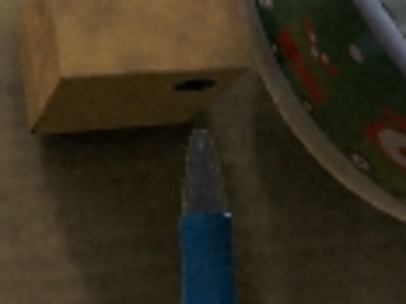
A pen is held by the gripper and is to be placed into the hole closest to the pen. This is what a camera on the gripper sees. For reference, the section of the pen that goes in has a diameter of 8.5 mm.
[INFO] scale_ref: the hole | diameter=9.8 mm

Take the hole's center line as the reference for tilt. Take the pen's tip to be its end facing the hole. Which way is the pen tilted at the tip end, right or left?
Right

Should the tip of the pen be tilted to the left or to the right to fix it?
The tip should be tilted to the left.

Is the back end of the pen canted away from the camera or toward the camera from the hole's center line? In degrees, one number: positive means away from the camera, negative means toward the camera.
-2

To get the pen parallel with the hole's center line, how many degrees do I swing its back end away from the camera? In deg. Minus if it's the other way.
2

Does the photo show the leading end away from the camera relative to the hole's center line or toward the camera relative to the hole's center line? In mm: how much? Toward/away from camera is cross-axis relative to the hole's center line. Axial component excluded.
Can't tell exactly from this view: probably between 10 mm toward and 3 mm away. A closer look or another angle would help.

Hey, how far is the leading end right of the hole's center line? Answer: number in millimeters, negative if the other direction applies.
0
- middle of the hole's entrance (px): [194, 85]
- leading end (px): [200, 132]
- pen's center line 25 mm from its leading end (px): [206, 257]
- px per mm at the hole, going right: 4.7
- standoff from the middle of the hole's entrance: 12 mm
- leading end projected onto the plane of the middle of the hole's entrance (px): [191, 76]
